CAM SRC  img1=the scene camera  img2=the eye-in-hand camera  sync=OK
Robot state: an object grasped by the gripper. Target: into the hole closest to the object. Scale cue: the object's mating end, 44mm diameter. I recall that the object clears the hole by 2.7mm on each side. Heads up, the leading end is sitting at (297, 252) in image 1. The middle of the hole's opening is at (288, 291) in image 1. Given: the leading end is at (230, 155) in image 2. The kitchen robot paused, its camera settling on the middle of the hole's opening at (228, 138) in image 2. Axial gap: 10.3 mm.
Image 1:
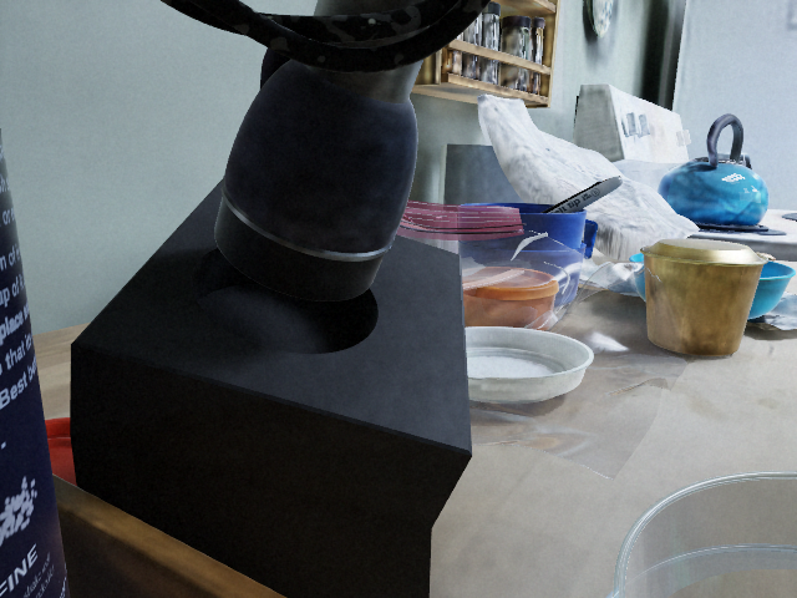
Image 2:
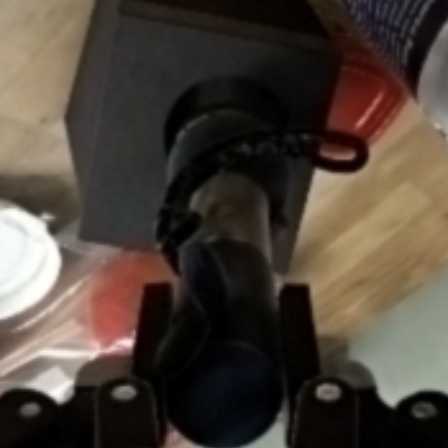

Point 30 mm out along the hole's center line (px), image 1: (314, 189)
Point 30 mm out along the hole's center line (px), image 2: (233, 167)
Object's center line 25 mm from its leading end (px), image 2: (230, 182)
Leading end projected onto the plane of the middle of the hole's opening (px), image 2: (228, 145)
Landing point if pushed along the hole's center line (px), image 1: (289, 284)

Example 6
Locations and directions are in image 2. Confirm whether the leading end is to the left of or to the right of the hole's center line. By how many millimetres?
0.5 mm left

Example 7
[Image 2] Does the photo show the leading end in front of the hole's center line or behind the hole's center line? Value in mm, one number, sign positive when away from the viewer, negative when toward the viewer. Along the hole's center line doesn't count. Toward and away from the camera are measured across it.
3.1

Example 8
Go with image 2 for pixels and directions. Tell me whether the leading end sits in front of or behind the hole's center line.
Behind

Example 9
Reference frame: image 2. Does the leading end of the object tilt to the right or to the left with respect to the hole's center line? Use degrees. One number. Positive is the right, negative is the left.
4

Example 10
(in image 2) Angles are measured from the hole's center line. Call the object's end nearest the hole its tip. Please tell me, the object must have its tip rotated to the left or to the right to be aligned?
To the left.
